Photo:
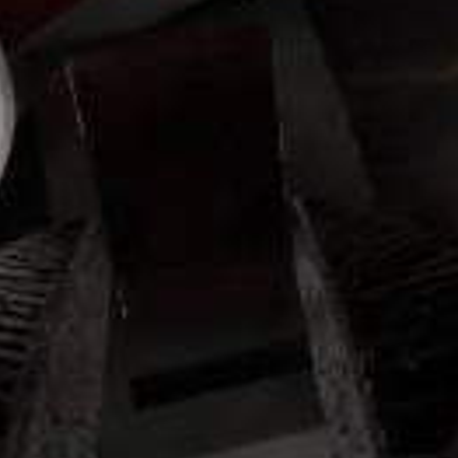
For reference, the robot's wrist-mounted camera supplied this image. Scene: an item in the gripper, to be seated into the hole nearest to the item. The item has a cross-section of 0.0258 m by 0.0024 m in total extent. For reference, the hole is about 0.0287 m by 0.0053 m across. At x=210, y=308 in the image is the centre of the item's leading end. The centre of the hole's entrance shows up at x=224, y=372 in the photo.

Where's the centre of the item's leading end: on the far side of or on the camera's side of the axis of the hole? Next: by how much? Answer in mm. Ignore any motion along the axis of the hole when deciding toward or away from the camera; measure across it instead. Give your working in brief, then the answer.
Leading end at x=210, y=308, hole at x=224, y=372
Gap along the axis ≈ 2.7 mm
Pushed straight in, it lands at x=211, y=316
Its miss has a component of 57.5 px away from the camera
Scale that way ≈ 6.09 px/mm
Offset = 57.5 / 6.09 = 9.4 mm
Answer: 9.4 mm to the far side

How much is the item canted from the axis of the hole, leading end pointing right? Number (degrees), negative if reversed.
1

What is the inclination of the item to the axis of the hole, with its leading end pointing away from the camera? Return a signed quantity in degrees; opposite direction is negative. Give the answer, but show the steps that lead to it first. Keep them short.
Leading end at x=210, y=308
50 mm back along its center line: x=175, y=77
If it were straight, that would be at x=186, y=121
The difference has a component of 46.7 px away from the camera
At about 6.56 px/mm, that's 46.7 / 6.56 = 7.1 mm
Its back end leans asin(7.1 / 50) = 8° that way, so its leading end points towards the camera
Answer: -8

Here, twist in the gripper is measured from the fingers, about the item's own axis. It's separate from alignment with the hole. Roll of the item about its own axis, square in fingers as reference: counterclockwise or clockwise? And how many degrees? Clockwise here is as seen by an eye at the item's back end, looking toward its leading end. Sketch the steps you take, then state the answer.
Across its leading end, its midline runs from x=127, y=324 to x=292, y=292
Square in the fingers, that would run from x=126, y=316 to x=294, y=300
So it's rolled about 7° counterclockwise
Answer: 7° counterclockwise

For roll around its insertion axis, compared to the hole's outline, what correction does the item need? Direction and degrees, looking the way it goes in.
Counterclockwise 3°

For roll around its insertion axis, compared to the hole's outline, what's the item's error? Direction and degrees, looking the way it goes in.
Clockwise 3°
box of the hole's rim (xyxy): [127, 334, 321, 411]
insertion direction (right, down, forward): [0.06, 0.61, 0.79]
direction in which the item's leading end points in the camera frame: [0.08, 0.71, 0.70]
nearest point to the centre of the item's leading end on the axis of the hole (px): x=223, y=364
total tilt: 8°
